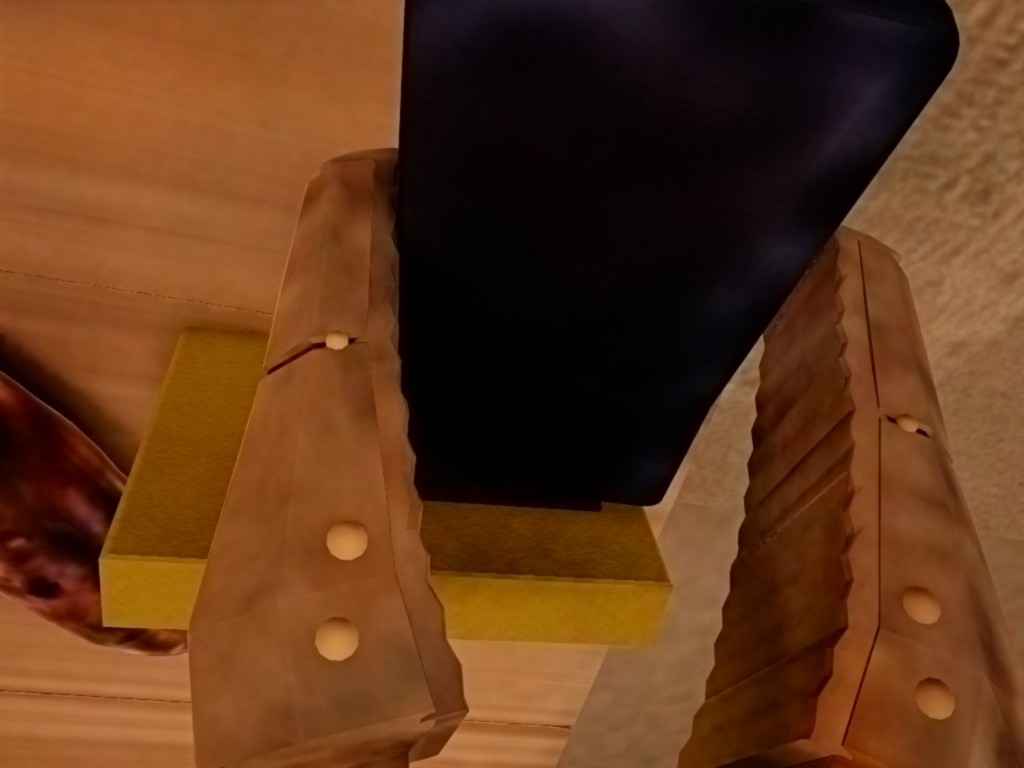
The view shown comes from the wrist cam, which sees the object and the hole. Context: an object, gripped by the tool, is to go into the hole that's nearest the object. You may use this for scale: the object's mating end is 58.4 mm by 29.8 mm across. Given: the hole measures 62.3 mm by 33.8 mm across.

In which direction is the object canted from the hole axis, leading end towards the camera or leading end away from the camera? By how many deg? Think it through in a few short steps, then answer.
If it were straight, the object would be seen about 56° from end-on
It's seen about 30° from end-on
Its rear end leans 56 - 30 = 26° towards the camera, so its leading end points away from the camera
=> 26 degrees away
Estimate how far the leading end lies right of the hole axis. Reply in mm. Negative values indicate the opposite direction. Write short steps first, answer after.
Leading end at (530, 435), hole at (445, 450)
Gap along the axis ≈ 10.9 mm
Pushed straight in, it lands at (520, 474)
Its miss has a component of 79.0 px right
Scale that way ≈ 4.33 px/mm
Offset = 79.0 / 4.33 = 18.2 mm
=> 18.2
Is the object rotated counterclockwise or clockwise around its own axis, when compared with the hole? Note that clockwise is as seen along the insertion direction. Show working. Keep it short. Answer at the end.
Across its leading end, its midline runs from (404, 419) to (652, 451)
Matched to the hole, that would run from (403, 432) to (651, 438)
So it's rolled about 7° clockwise
=> clockwise
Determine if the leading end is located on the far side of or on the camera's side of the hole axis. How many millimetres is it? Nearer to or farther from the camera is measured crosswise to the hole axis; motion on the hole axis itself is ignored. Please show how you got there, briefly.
Leading end at (530, 435), hole at (445, 450)
Gap along the axis ≈ 10.9 mm
Pushed straight in, it lands at (520, 474)
Its miss has a component of 8.0 px towards the camera
Scale that way ≈ 2.55 px/mm
Offset = 8.0 / 2.55 = 3.1 mm
=> 3.1 mm to the camera's side
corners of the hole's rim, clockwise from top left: (312, 399), (562, 420), (587, 505), (303, 487)
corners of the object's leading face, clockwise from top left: (412, 364), (652, 396), (653, 510), (395, 478)
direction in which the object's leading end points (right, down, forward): [-0.14, 0.52, 0.84]
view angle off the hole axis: 54 degrees
